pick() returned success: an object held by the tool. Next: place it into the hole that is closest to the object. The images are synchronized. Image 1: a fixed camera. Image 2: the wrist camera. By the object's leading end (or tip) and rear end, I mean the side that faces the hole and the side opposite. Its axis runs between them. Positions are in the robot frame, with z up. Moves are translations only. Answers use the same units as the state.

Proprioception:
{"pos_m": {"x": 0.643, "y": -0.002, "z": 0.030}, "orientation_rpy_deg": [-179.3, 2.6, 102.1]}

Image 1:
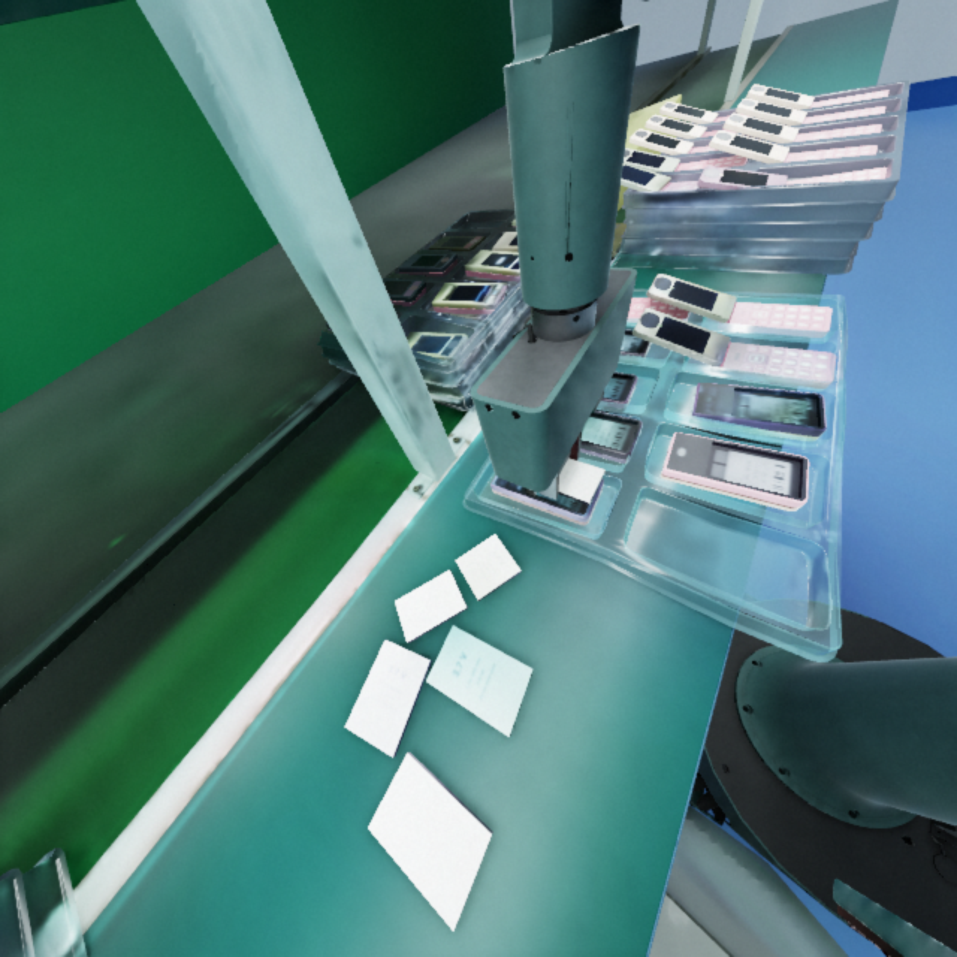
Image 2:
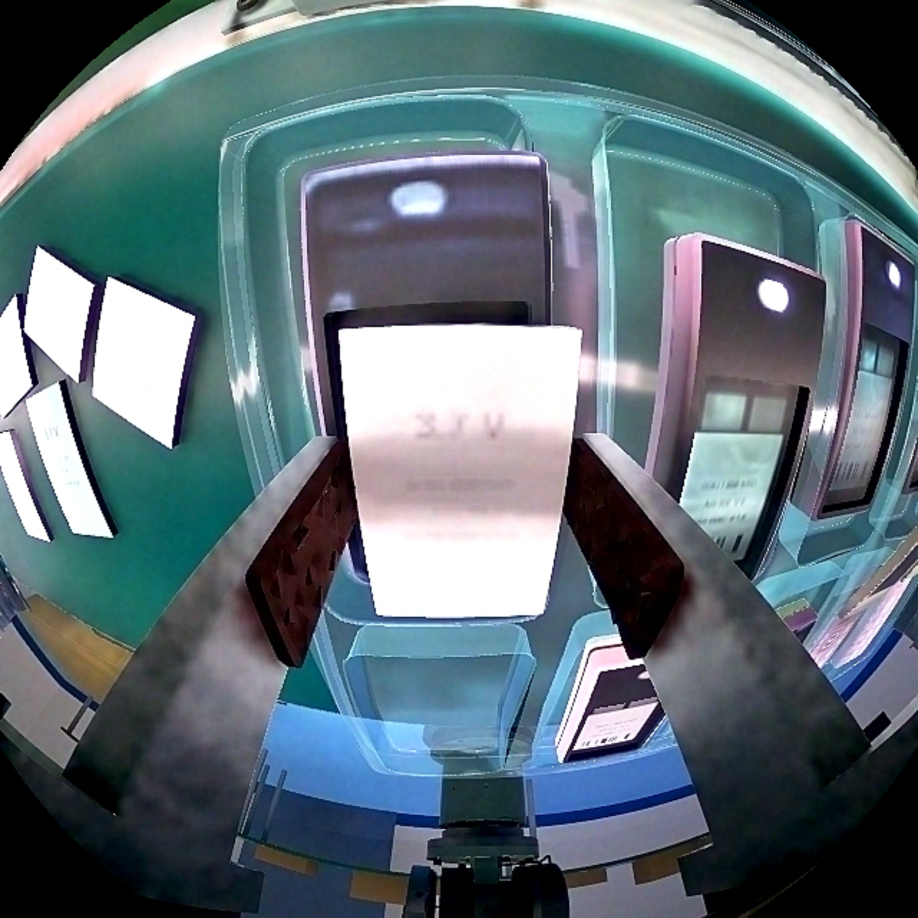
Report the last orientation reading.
[-179.3, 2.6, 102.1]
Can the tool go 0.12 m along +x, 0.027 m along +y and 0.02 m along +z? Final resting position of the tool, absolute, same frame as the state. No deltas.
{"x": 0.763, "y": 0.025, "z": 0.050}
